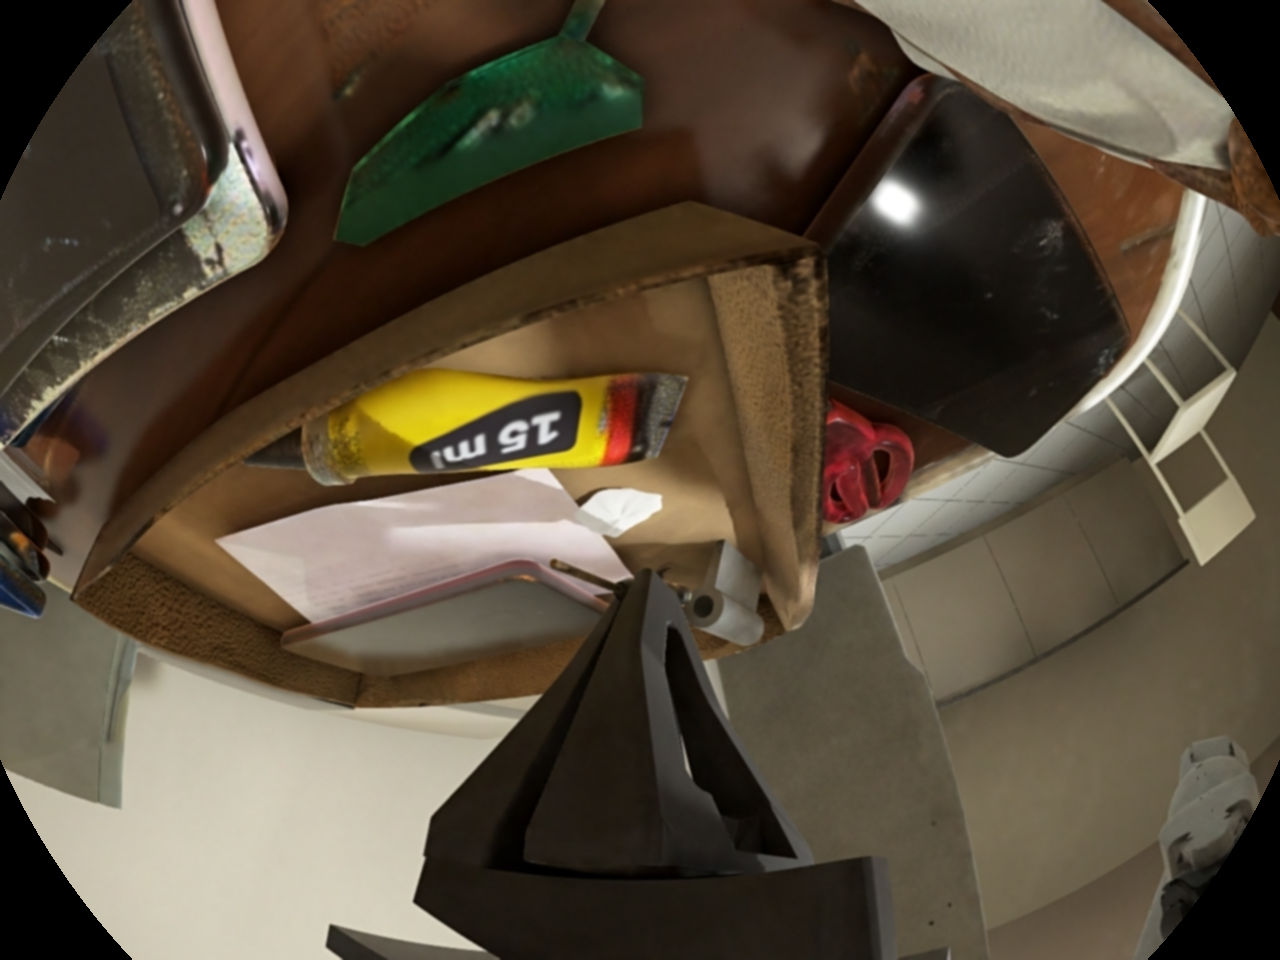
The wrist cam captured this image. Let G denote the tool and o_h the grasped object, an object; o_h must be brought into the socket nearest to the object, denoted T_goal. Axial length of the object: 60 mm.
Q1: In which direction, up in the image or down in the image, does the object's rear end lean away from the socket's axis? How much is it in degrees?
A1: Down, 8°
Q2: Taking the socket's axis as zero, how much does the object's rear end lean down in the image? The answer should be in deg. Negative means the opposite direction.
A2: 8
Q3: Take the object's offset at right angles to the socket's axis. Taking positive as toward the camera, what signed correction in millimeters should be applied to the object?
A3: -2 mm
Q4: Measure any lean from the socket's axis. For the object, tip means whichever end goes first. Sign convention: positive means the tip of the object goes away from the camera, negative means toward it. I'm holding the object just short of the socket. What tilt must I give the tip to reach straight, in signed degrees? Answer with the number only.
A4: -8
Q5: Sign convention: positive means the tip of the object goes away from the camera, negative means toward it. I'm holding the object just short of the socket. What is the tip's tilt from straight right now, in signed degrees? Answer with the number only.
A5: 8
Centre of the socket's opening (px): (703, 606)
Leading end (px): (681, 595)
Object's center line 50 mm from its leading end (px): (581, 578)
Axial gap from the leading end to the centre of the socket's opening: 19 mm
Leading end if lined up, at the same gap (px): (676, 592)
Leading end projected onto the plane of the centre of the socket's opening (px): (708, 608)
